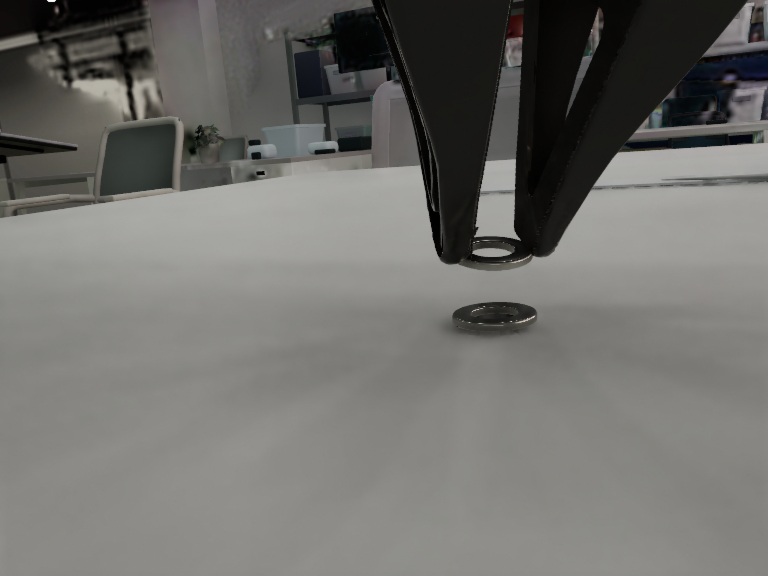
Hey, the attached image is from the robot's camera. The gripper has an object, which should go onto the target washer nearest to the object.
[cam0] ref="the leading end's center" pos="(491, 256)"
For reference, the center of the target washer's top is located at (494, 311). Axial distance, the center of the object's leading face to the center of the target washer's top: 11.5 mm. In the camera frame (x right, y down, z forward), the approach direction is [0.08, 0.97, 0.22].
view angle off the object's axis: 70°
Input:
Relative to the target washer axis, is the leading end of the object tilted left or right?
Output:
left
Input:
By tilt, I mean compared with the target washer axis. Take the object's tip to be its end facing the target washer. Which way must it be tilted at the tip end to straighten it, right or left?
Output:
right
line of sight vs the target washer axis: 75°
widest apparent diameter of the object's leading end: 82 px
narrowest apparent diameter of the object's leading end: 28 px
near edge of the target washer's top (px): (494, 323)
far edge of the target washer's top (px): (493, 301)
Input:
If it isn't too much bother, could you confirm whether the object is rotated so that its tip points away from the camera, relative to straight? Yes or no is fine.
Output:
Yes
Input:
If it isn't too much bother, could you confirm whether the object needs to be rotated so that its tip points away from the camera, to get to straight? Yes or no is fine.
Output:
No
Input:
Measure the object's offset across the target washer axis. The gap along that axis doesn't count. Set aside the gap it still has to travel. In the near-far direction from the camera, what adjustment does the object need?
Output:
Move it nearer the camera.
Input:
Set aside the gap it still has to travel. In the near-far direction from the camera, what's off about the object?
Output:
It's too far from the camera.
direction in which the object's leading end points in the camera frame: [0.04, 0.92, 0.39]
